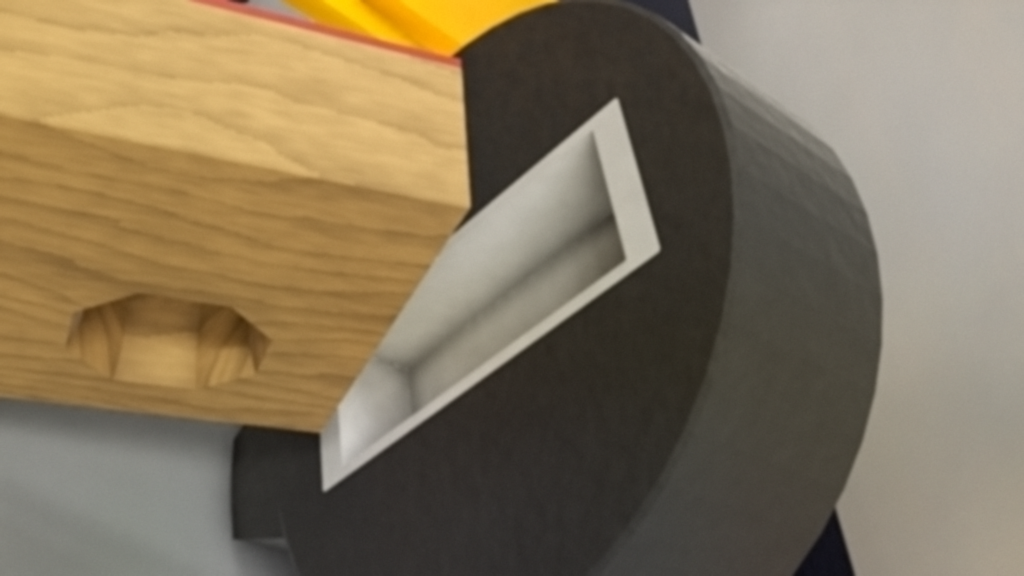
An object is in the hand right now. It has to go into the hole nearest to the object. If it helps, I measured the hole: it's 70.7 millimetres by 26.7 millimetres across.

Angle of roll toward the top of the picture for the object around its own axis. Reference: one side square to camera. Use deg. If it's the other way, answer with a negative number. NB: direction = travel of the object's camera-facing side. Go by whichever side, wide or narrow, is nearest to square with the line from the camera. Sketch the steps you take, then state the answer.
Across its leading end, its midline runs from (382, 200) to (384, 337)
Square to the camera, that would run from (397, 185) to (369, 347)
So it's rolled about 35° toward the top of the picture
=> 35

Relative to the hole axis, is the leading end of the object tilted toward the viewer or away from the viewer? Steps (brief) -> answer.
If it were straight, the object would be seen about 59° from end-on
It's seen about 74° from end-on
Its rear end leans 74 - 59 = 15° away from the viewer, so its leading end points toward the viewer
=> Toward

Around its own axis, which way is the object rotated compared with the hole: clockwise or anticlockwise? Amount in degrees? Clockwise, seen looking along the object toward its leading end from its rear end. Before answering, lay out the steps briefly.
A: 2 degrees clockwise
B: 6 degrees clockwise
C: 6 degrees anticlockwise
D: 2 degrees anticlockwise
Across its leading end, its midline runs from (382, 200) to (384, 337)
Matched to the hole, that would run from (380, 205) to (387, 333)
So it's rolled about 6° clockwise
=> B

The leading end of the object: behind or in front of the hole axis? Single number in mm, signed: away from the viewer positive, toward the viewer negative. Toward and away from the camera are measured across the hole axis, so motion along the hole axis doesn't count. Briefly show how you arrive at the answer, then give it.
Leading end at (383, 266), hole at (460, 308)
Gap along the axis ≈ 19.1 mm
Pushed straight in, it lands at (474, 303)
Its miss has a component of 11.3 px toward the viewer
Scale that way ≈ 3.45 px/mm
Offset = 11.3 / 3.45 = 3.3 mm
=> -3.3

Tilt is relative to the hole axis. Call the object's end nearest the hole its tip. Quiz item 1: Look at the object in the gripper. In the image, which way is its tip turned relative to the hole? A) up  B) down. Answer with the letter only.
A
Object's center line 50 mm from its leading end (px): (45, 207)
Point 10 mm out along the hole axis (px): (414, 289)
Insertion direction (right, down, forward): [0.73, 0.32, 0.61]
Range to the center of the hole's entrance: 19.3 cm
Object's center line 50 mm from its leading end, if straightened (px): (79, 141)
